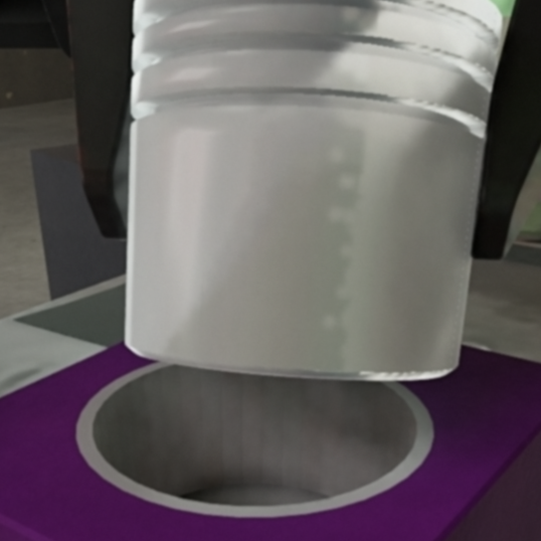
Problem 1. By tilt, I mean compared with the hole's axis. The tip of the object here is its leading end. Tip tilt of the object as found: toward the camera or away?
As found, the tip is tilted 18.0° toward the camera.
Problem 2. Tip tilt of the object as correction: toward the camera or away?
As correction, the tip should be tilted 18.0° away from the camera.
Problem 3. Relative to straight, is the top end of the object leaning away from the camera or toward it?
It leans 18.0 degrees away from the camera.
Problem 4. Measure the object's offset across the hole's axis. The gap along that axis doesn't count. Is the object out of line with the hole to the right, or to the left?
right
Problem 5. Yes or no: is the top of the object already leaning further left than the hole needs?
no
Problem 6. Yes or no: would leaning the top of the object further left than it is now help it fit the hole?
yes
